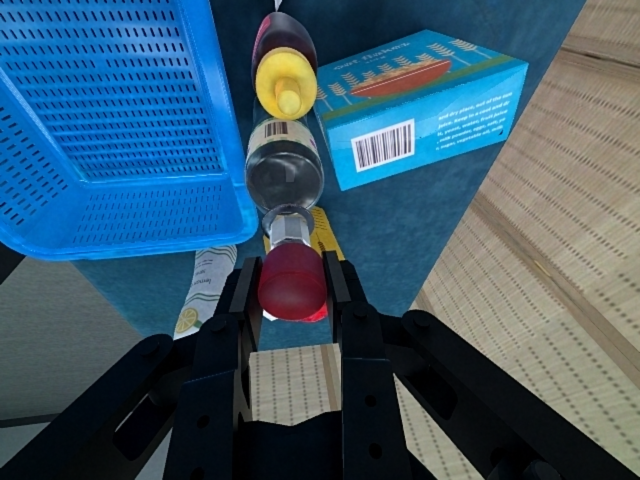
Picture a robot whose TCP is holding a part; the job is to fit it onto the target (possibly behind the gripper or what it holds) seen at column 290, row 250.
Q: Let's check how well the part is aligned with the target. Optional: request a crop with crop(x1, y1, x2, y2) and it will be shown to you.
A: crop(190, 160, 360, 330)
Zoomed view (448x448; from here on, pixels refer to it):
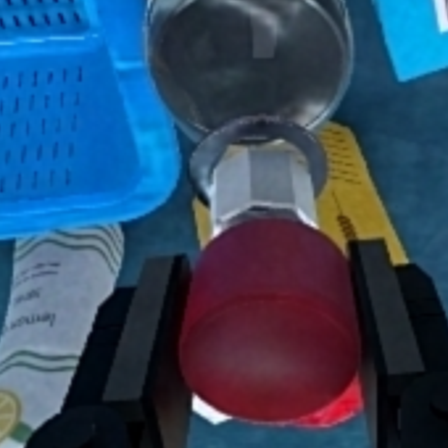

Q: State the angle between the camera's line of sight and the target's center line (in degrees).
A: 47

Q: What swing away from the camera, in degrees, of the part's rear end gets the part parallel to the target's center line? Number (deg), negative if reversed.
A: +14

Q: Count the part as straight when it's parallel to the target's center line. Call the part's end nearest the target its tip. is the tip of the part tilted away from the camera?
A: yes

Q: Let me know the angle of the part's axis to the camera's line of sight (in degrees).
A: 37

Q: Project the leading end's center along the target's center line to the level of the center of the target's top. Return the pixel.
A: [265, 200]

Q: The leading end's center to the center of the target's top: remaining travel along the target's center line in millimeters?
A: 22.7 mm

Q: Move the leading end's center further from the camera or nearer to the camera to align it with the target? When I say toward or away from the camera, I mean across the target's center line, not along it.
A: Further

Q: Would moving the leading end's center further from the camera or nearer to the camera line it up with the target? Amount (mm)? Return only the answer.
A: 11.7 mm further

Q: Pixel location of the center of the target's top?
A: [264, 238]

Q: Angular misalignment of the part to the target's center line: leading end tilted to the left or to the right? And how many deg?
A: 4° right

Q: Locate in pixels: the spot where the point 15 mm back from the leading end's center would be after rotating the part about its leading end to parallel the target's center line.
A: [278, 354]

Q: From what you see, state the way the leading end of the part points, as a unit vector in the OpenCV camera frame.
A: [-0.07, -0.51, 0.86]

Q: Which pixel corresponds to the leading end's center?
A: [272, 285]
